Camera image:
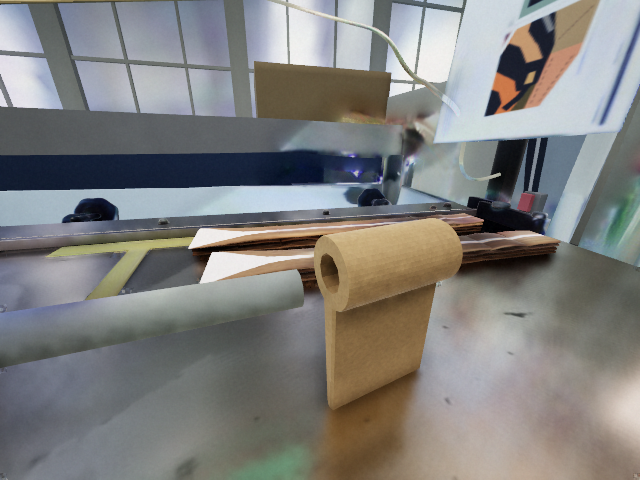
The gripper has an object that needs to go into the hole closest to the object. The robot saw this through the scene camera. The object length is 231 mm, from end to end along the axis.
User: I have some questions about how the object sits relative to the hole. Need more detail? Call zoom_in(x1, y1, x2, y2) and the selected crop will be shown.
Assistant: zoom_in(140, 170, 430, 460)
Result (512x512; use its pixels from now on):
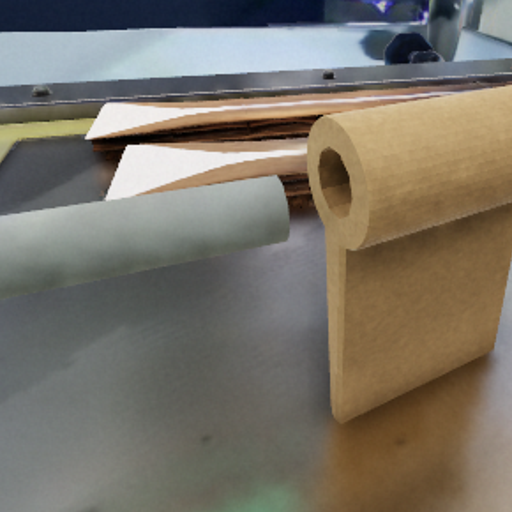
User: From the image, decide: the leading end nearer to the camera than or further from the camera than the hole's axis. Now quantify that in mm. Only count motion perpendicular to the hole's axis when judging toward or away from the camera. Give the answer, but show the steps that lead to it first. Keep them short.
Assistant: Leading end at (279, 208), hole at (333, 182)
Gap along the axis ≈ 9.0 mm
Pushed straight in, it lands at (322, 198)
Its miss has a component of 15.2 px further from the camera
Scale that way ≈ 2.05 px/mm
Offset = 15.2 / 2.05 = 7.4 mm
Final answer: Further, 7.4 mm
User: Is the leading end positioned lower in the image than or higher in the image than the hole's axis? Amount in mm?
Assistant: Lower, 2.4 mm
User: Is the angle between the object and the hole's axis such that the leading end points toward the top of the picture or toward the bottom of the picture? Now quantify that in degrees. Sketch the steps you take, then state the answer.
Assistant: Leading end at (279, 208)
30 mm back along its center line: (107, 239)
If it were straight, that would be at (108, 251)
The difference has a component of 11.9 px toward the top of the picture
At about 6.12 px/mm, that's 11.9 / 6.12 = 1.9 mm
Its tail end leans asin(1.9 / 30) = 4° that way, so its leading end points toward the bottom of the picture
Final answer: Down, 4 degrees
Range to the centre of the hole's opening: 8.2 cm
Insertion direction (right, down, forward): [0.90, -0.15, 0.40]
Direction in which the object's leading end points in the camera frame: [0.94, -0.10, 0.34]
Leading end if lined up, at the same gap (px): (288, 193)
